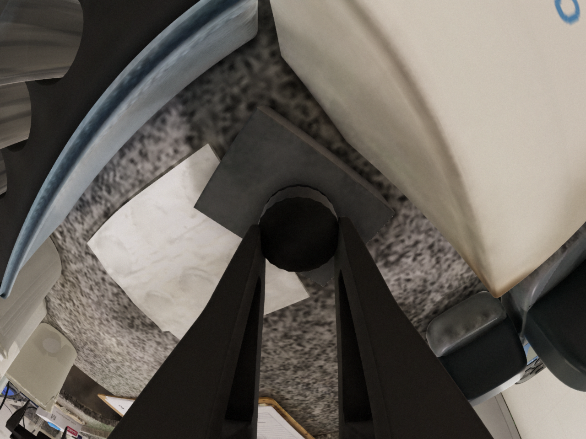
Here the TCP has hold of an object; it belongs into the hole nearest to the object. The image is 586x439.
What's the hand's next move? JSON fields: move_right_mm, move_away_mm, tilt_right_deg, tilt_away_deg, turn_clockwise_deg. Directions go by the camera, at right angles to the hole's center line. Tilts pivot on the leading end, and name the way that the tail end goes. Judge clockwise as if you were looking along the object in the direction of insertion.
{"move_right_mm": 0.0, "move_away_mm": 4.1, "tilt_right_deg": 0, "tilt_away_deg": 4, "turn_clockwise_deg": 0}
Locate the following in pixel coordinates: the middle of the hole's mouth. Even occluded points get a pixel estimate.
(298, 217)
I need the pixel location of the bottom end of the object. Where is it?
(298, 221)
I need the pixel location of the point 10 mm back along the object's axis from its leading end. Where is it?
(298, 234)
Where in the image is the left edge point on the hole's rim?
(263, 218)
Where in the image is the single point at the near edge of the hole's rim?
(298, 184)
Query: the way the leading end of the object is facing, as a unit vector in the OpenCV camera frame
[0.02, -0.39, 0.92]
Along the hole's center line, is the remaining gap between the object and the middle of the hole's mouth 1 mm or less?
No
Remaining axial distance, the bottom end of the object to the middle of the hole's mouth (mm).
10.9 mm
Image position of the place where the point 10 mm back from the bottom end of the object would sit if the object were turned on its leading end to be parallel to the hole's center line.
(299, 236)
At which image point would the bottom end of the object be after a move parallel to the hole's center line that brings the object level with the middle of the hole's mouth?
(298, 208)
